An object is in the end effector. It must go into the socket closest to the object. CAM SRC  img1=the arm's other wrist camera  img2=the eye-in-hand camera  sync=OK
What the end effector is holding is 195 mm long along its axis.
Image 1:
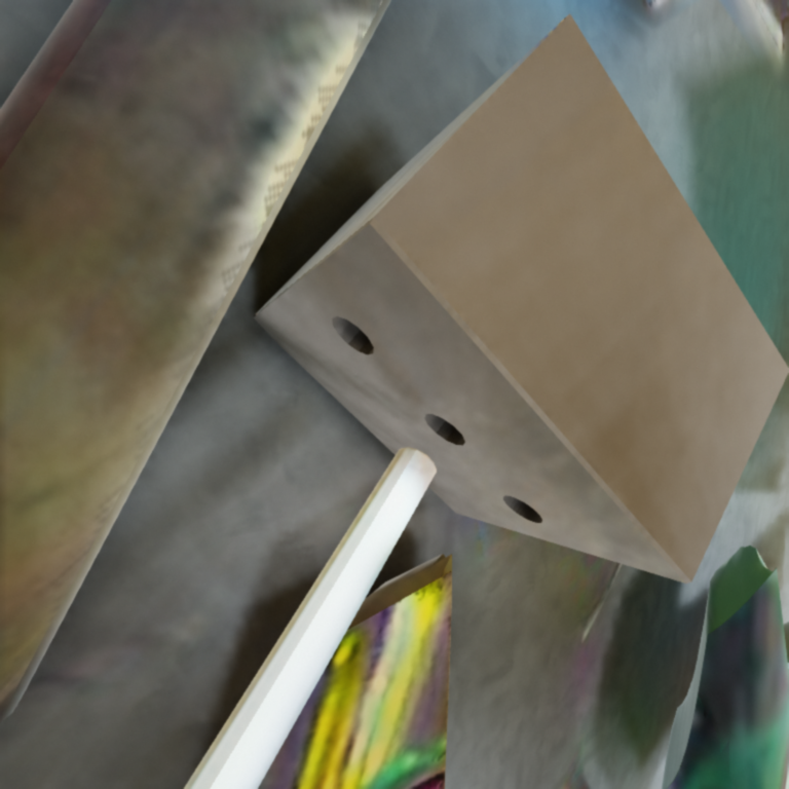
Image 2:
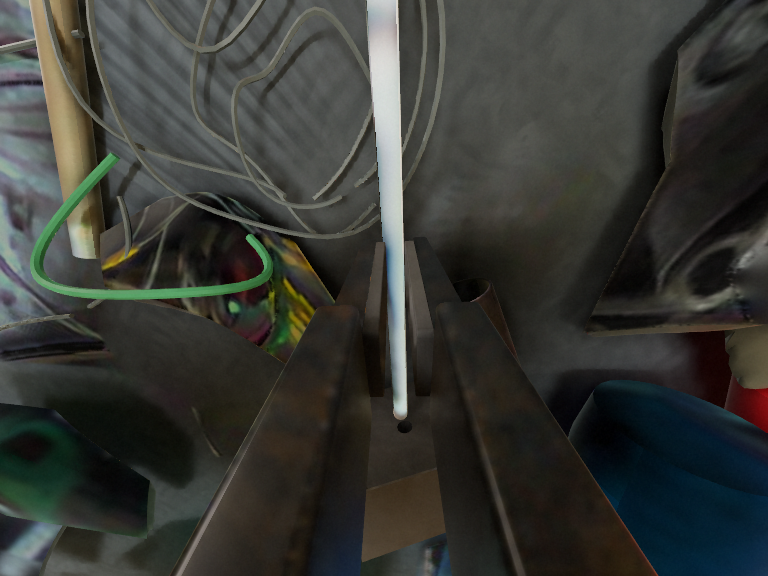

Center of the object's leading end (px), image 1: (418,459)
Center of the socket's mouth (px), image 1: (444,429)
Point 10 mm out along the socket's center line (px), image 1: (412,473)
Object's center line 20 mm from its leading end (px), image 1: (361,554)
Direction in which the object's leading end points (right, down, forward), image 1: [0.48, -0.69, 0.54]
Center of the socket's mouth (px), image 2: (404,426)
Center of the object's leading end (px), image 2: (400,414)
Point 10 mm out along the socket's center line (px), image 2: (402,412)
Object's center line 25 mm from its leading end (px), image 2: (399,384)
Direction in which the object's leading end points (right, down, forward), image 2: [0.06, 0.86, 0.50]
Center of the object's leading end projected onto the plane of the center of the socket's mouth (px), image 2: (401,423)
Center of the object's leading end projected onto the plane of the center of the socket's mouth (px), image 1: (438,432)
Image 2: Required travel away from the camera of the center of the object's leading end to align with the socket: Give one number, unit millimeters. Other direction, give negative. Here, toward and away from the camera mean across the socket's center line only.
-2.9
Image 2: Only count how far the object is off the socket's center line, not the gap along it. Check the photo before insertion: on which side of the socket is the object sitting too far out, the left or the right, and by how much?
The left, 1.3 mm
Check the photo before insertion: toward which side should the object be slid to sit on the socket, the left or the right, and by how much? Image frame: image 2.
The right, 1.3 mm
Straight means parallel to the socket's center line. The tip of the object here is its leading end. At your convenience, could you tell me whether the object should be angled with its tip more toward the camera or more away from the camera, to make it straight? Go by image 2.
Toward
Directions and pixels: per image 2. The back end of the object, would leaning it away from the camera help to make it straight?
Yes
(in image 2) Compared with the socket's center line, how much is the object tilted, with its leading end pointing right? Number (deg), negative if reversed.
-4
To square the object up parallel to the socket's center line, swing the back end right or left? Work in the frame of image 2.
Left
